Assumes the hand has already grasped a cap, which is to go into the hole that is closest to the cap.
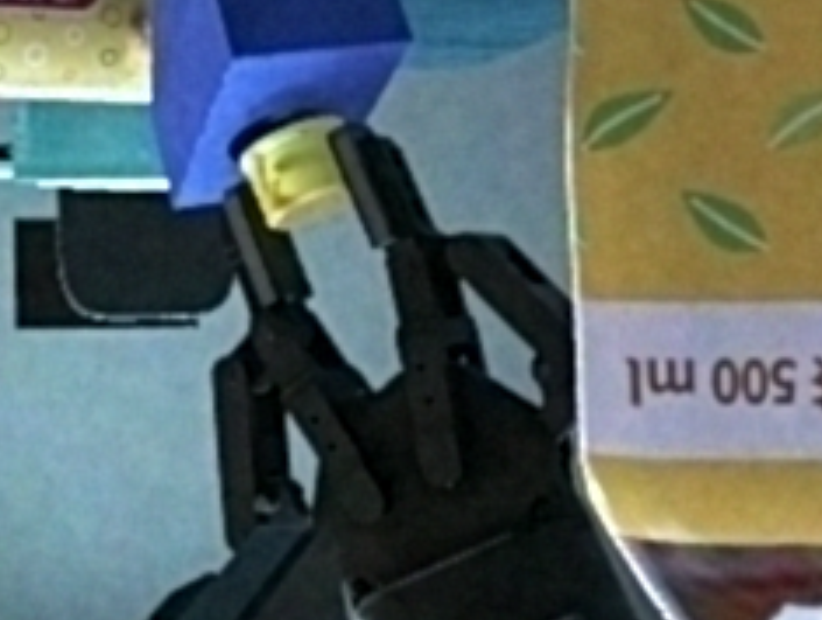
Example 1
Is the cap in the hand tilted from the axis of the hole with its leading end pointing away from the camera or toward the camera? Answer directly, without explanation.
Toward

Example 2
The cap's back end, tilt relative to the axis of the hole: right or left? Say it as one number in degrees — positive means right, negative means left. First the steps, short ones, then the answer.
Leading end at (291, 140)
20 mm back along its center line: (315, 201)
If it were straight, that would be at (309, 200)
The difference has a component of 5.4 px right
At about 3.36 px/mm, that's 5.4 / 3.36 = 1.6 mm
Its back end leans asin(1.6 / 20) = 5° that way, so its leading end points left
Answer: 5

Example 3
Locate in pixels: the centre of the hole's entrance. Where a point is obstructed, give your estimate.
(280, 137)

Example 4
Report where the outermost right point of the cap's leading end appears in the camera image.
(342, 120)

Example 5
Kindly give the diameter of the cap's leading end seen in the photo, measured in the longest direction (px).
110

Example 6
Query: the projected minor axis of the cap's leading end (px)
32

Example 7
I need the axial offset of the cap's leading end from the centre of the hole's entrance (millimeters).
9.1

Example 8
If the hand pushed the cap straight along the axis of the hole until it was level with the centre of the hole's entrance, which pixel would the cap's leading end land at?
(283, 114)
